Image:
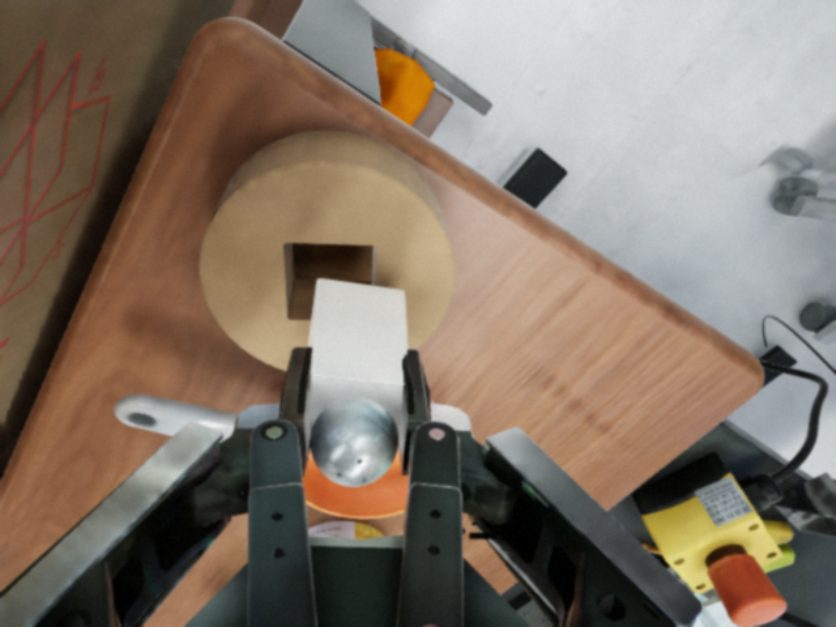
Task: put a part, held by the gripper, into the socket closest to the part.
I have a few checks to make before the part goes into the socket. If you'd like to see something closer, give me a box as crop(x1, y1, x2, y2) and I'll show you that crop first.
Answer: crop(140, 240, 520, 620)
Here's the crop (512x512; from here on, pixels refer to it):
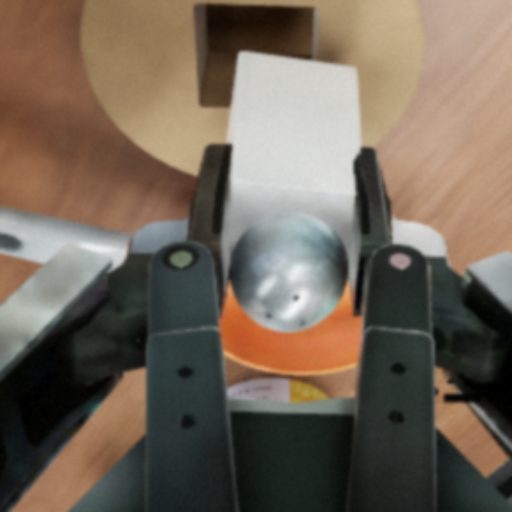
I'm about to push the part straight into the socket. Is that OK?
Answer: Not yet. Tilt the part's tail end 4° away from the camera, pivoting on its leading end. Turn it 8° counterclockwise, as seen from its tail end. Shift the part 9.9 mm left and 9.2 mm toward the camera. Then guide it straight in.
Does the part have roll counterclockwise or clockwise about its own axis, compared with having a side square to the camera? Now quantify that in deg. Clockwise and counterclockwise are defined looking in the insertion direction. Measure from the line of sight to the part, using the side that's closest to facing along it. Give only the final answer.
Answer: clockwise, 9°
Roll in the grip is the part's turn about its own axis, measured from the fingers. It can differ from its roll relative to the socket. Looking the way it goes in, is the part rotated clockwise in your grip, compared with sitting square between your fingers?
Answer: Yes
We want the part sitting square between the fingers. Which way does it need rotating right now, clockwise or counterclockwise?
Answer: It needs rotating counterclockwise, by 7°.
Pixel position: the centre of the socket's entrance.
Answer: (257, 59)
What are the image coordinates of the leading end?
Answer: (289, 109)
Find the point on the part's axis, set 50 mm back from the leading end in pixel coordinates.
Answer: (289, 219)
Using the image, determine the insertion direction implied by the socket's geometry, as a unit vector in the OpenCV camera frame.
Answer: [-0.09, -0.57, 0.81]
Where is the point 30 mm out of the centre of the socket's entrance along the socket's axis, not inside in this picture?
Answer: (253, 119)
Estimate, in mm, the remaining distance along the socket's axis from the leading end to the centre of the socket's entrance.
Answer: 12.0 mm
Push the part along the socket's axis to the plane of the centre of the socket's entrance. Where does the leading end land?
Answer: (289, 85)
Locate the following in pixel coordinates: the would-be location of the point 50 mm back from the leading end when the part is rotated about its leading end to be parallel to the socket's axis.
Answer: (290, 231)
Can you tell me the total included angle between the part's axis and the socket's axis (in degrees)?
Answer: 4°
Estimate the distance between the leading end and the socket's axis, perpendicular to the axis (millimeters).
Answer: 13.5 mm
